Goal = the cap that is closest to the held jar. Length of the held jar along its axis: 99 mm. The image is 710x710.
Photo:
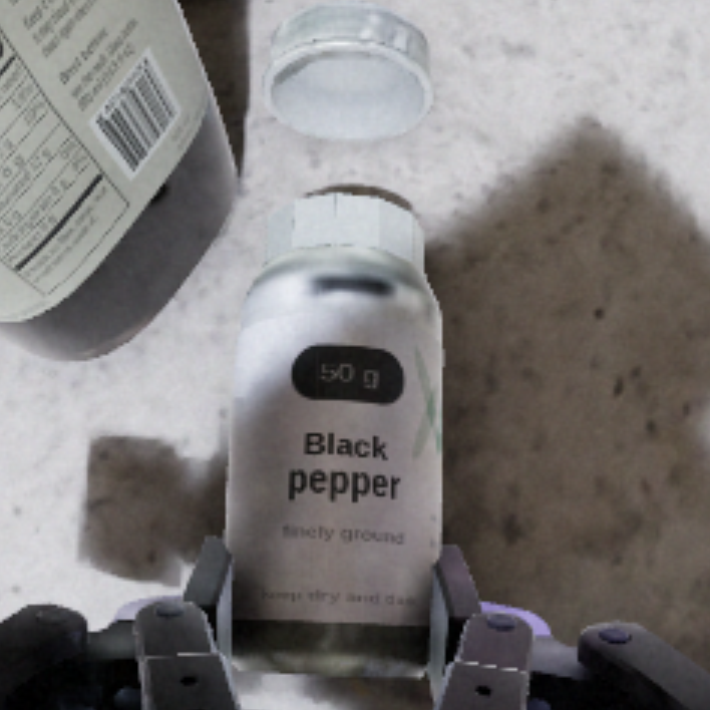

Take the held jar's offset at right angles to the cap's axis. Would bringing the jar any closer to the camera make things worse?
No
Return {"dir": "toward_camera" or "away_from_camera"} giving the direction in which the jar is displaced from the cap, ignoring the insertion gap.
{"dir": "away_from_camera"}
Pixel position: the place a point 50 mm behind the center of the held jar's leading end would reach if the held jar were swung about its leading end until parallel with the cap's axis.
[335, 443]
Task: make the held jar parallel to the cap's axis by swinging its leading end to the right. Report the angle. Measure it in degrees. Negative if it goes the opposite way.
0
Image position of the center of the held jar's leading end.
[343, 233]
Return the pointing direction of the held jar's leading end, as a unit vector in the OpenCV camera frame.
[0.05, -0.96, 0.26]
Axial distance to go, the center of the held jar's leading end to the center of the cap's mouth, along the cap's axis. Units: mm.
37 mm
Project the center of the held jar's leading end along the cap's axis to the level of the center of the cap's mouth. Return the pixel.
[348, 106]
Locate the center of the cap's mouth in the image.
[347, 96]
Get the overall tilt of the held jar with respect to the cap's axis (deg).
1°
